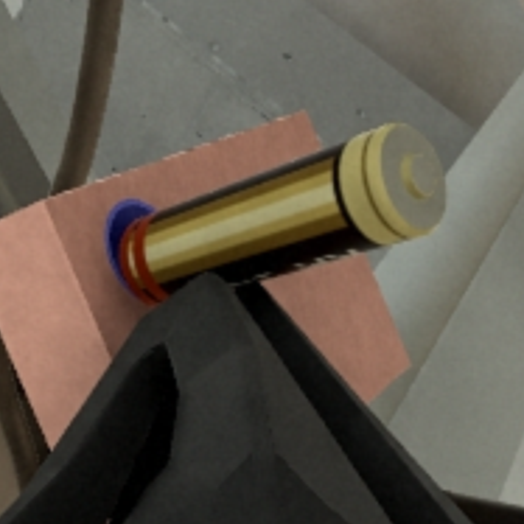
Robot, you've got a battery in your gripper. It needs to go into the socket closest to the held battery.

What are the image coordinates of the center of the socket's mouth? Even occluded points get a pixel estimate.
(144, 251)
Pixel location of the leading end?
(152, 263)
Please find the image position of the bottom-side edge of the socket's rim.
(162, 296)
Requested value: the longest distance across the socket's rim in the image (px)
97 px
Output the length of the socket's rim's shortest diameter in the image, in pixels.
62 px
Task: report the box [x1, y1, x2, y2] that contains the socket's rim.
[109, 204, 177, 297]
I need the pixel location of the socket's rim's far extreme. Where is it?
(172, 240)
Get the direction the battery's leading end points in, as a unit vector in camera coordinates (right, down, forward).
[-0.67, 0.22, 0.71]
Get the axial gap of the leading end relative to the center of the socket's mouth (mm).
3.2 mm
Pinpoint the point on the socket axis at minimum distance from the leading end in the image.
(159, 245)
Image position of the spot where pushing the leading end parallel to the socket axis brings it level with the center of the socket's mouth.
(137, 269)
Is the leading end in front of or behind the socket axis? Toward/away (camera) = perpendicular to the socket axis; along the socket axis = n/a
In front
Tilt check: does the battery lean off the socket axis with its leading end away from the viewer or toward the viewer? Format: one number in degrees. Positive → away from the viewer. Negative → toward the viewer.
+8
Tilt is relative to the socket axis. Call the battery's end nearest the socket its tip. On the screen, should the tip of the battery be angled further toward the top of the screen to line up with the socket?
No
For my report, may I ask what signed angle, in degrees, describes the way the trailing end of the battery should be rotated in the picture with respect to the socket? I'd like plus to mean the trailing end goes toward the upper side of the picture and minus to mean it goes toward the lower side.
+2°
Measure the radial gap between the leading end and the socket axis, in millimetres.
3.9 mm
